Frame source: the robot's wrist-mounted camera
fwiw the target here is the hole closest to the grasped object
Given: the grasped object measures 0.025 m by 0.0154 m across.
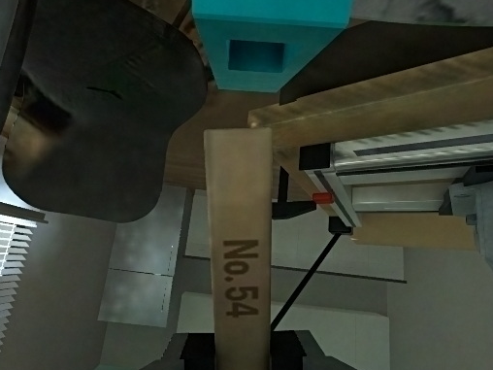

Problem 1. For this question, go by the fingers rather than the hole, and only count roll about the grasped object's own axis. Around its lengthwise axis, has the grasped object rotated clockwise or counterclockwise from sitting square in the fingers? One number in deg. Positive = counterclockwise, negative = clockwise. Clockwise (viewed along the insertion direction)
-1
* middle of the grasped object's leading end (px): (236, 131)

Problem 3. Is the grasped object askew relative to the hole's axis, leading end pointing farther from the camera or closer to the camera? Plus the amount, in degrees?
farther, 3°

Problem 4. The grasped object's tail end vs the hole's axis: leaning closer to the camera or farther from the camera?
closer

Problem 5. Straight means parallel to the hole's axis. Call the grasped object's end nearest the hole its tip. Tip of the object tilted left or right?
Left

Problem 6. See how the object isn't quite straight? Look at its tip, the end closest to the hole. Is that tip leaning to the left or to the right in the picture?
Left
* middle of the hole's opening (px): (259, 59)
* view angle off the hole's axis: 76°

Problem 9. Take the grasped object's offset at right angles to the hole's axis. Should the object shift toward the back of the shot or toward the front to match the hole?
Toward the back
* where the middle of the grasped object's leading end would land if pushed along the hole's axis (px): (241, 53)
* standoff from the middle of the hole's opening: 18.0 mm
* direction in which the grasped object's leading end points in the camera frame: [-0.03, -0.97, -0.25]

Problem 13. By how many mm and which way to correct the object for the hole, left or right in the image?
4.5 mm right

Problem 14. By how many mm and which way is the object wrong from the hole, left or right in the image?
4.5 mm left
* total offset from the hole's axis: 6.1 mm
